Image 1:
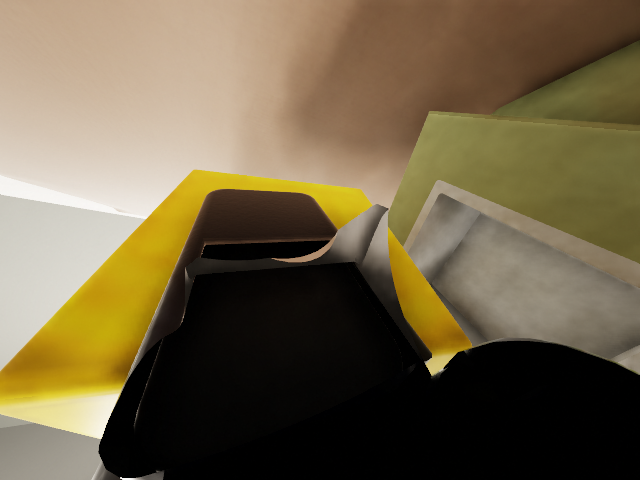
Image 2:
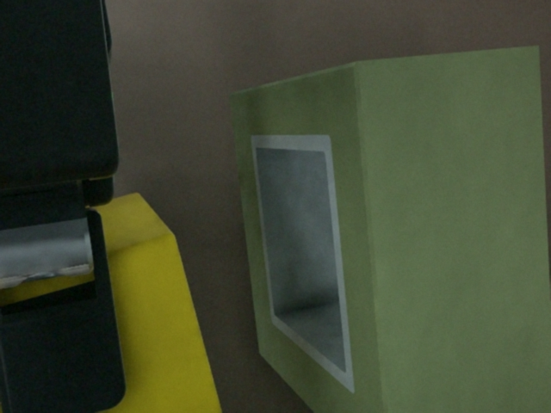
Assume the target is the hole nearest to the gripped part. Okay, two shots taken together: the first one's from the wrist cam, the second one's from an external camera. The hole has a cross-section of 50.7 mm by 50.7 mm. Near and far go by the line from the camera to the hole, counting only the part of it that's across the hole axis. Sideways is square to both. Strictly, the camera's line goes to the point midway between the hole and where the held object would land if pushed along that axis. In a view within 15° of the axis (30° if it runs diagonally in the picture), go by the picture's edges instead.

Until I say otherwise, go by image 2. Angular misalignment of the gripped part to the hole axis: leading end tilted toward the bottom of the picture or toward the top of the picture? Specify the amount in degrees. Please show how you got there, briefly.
Leading end at (180, 303)
10 mm back along its center line: (139, 317)
If it were straight, that would be at (138, 312)
The difference has a component of 5.6 px toward the bottom of the picture
At about 4.28 px/mm, that's 5.6 / 4.28 = 1.3 mm
Its rear end leans asin(1.3 / 10) = 7° that way, so its leading end points toward the top of the picture
Answer: 7° up
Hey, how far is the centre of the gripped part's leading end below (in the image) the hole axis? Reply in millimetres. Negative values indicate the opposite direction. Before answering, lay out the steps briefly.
Leading end at (180, 303), hole at (295, 246)
Gap along the axis ≈ 31.8 mm
Pushed straight in, it lands at (302, 279)
Its miss has a component of 33.2 px toward the bottom of the picture
Scale that way ≈ 3.91 px/mm
Offset = 33.2 / 3.91 = 8.5 mm
Answer: 8.5
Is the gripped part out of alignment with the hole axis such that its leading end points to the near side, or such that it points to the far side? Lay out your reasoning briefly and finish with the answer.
If it were straight, the gripped part would be seen about 82° from end-on
It's seen about 84° from end-on
Its rear end leans 84 - 82 = 2° to the far side, so its leading end points to the near side
Answer: Near side
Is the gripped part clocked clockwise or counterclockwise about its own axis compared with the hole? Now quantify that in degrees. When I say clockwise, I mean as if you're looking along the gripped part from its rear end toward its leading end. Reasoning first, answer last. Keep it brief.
Across its leading end, its midline runs from (153, 208) to (203, 390)
Matched to the hole, that would run from (152, 207) to (205, 394)
So it's rolled about 5° clockwise
Answer: 5° clockwise
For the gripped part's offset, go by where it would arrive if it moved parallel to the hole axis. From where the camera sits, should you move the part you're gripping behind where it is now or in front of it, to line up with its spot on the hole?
Behind
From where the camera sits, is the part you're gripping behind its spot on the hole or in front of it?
In front
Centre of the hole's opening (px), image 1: (461, 297)
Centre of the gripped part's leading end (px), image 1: (361, 296)
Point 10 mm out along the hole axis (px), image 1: (438, 301)
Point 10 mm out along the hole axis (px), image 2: (258, 253)
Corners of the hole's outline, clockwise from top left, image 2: (255, 147), (324, 151), (346, 374), (274, 314)
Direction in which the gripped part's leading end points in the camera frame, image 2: [0.92, -0.28, 0.28]
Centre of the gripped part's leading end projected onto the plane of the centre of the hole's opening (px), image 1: (437, 285)
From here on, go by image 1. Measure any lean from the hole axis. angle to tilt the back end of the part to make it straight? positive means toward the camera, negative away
+4°
